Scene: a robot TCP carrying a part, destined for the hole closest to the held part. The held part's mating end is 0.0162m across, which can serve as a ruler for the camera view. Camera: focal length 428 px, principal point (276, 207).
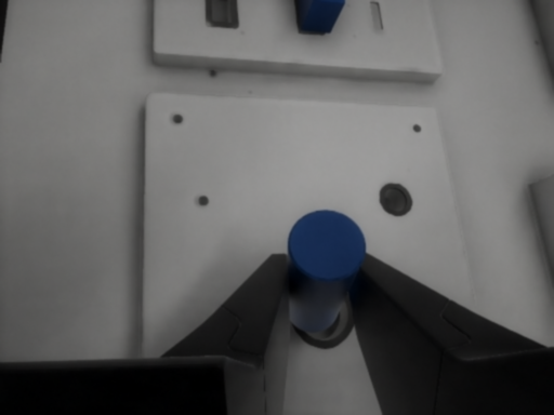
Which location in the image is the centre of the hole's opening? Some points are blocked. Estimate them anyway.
(323, 312)

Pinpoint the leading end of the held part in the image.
(312, 306)

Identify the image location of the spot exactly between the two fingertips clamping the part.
(312, 271)

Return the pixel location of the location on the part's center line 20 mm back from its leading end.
(316, 286)

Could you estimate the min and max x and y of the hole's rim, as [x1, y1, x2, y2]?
[297, 285, 348, 340]

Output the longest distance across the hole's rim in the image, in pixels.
56

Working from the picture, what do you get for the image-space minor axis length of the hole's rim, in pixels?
50

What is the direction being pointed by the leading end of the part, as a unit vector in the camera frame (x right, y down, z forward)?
[0.01, 0.47, 0.88]

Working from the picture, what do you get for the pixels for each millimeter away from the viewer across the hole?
3.0

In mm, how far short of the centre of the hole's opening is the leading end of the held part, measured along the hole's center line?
4.2 mm

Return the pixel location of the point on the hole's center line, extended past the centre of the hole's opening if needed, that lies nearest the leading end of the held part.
(327, 311)

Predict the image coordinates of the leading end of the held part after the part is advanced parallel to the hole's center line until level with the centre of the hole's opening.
(308, 307)

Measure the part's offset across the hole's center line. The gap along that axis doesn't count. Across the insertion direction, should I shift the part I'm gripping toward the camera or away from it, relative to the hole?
I should shift it away from the camera.

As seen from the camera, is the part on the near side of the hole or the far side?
near

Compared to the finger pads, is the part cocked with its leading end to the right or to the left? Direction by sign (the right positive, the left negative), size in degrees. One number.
0

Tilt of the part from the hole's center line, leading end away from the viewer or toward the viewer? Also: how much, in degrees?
11° away

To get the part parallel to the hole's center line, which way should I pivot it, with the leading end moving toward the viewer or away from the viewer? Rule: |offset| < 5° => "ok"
toward

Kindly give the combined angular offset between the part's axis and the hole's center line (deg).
17
